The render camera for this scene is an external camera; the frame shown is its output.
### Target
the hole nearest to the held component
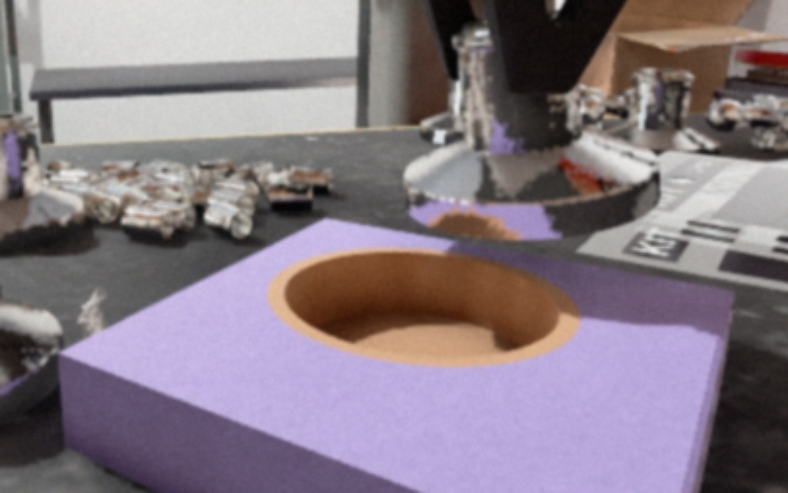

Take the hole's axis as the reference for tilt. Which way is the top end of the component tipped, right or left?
It's tipped left.
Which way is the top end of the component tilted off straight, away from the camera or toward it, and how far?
Toward the camera, 4 degrees
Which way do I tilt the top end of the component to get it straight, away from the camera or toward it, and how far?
Away from the camera, 4 degrees
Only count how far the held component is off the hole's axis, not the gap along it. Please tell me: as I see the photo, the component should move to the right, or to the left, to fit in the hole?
To the left
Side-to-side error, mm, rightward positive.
22.4 mm
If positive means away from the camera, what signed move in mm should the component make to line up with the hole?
-31.7 mm
